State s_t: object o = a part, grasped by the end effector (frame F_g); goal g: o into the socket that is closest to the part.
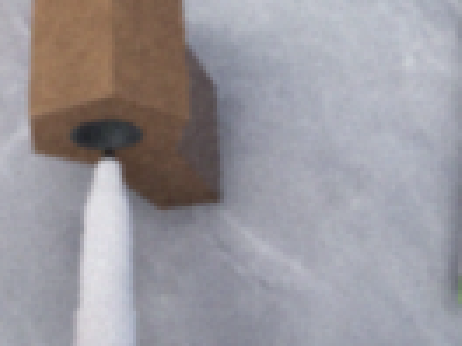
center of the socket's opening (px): (107, 135)
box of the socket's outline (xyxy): [75, 122, 138, 147]
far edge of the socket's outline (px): (107, 147)
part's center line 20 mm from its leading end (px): (107, 241)
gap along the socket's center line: 0.14 cm
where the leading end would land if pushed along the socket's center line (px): (109, 141)
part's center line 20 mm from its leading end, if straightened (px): (110, 249)
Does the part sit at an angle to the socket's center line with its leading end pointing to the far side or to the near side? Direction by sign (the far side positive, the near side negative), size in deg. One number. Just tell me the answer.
11
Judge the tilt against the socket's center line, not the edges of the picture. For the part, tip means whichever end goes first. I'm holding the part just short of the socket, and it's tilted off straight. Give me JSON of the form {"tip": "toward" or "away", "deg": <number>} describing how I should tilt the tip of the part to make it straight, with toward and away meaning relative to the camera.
{"tip": "toward", "deg": 11}
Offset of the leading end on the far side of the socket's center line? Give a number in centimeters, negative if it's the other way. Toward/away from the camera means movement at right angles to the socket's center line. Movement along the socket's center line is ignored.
0.28
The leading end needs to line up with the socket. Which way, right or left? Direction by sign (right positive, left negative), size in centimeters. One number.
-0.04
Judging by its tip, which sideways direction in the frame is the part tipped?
Right
